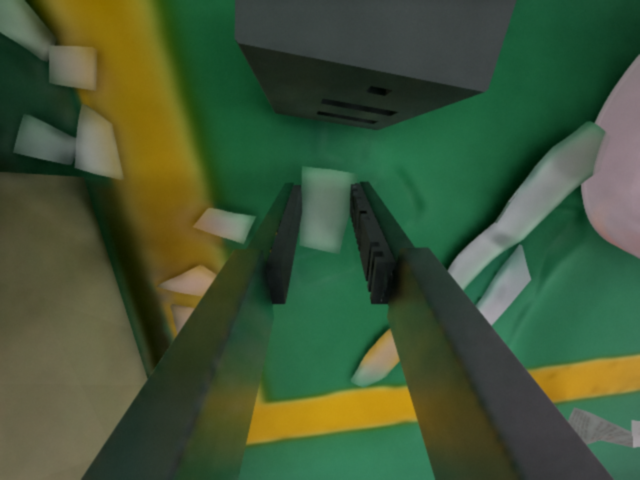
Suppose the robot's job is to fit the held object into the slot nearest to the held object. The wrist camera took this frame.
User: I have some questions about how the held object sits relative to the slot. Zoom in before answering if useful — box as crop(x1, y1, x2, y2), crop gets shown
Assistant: crop(210, 40, 430, 260)
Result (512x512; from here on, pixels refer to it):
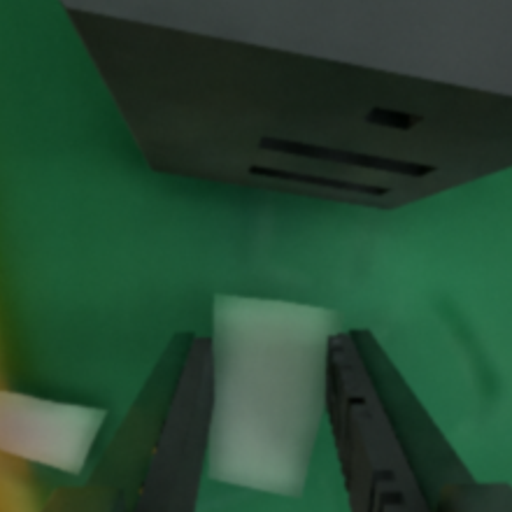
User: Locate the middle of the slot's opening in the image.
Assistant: [346, 157]
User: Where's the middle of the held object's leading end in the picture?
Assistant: [280, 301]
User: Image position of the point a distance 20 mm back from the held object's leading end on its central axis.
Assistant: [263, 413]
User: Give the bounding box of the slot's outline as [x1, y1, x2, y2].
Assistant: [258, 136, 435, 176]
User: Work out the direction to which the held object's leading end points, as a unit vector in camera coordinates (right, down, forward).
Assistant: [0.14, -0.96, -0.25]
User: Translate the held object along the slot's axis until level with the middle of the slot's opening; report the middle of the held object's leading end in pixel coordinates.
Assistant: [301, 151]
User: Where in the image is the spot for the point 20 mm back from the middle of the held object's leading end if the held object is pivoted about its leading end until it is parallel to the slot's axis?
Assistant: [264, 412]
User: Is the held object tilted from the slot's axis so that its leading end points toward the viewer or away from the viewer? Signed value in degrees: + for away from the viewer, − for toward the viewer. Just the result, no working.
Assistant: 4
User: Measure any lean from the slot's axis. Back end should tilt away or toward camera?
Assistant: away
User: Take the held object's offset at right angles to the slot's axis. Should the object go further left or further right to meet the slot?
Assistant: right
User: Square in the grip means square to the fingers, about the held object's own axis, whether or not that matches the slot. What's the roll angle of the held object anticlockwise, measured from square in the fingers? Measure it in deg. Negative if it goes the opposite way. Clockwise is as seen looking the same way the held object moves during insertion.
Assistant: 5
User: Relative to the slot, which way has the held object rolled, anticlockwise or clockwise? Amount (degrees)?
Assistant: Anticlockwise, 11°
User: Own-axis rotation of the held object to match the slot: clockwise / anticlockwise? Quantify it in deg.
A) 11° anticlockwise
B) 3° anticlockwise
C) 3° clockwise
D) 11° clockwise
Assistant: D
